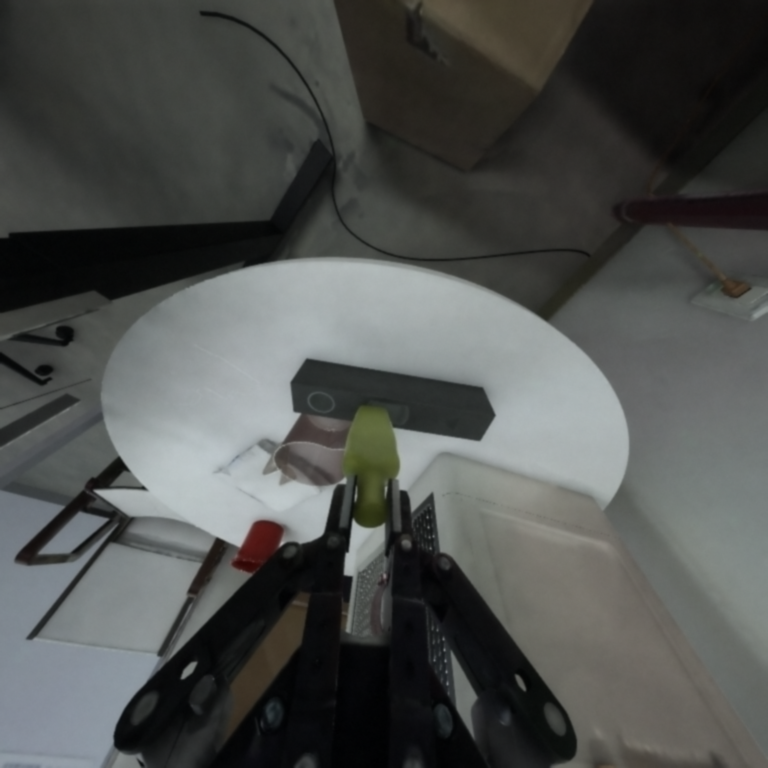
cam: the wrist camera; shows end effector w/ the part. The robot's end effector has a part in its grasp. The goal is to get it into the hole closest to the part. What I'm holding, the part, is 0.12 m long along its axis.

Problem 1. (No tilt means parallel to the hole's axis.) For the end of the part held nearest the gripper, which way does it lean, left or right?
right
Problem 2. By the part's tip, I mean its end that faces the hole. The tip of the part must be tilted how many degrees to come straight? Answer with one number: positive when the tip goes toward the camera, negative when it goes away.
+16°
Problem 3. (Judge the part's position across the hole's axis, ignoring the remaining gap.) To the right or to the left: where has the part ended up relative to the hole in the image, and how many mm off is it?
To the left, 16 mm
